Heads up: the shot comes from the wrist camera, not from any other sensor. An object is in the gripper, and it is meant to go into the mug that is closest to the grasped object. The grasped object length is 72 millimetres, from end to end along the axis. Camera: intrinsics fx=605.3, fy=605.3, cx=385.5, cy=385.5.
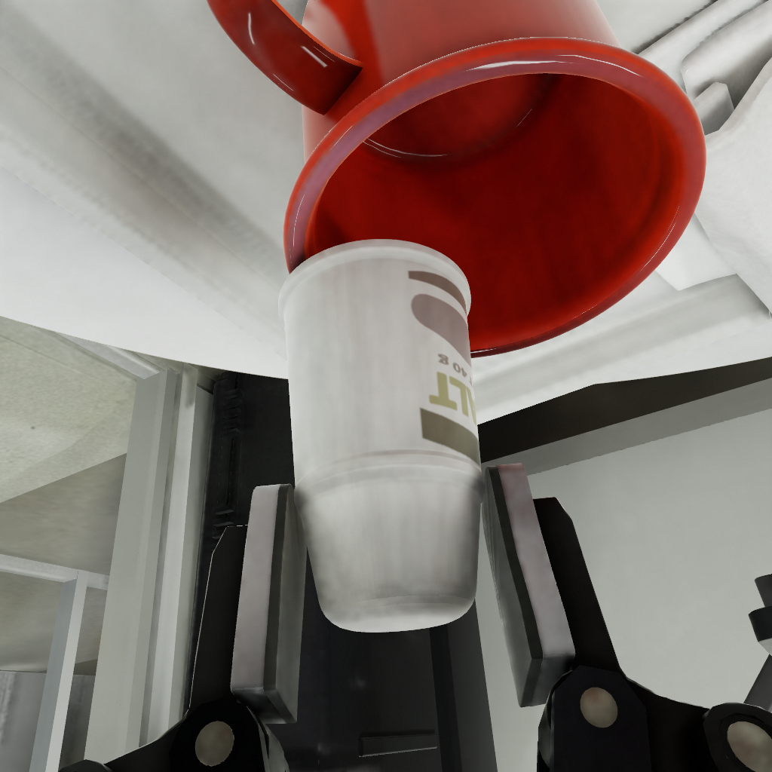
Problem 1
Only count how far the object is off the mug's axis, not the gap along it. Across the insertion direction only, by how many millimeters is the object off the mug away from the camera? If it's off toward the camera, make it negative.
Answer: +8.4 mm
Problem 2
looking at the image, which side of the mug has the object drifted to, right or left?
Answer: left
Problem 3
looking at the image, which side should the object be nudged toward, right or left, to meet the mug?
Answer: right
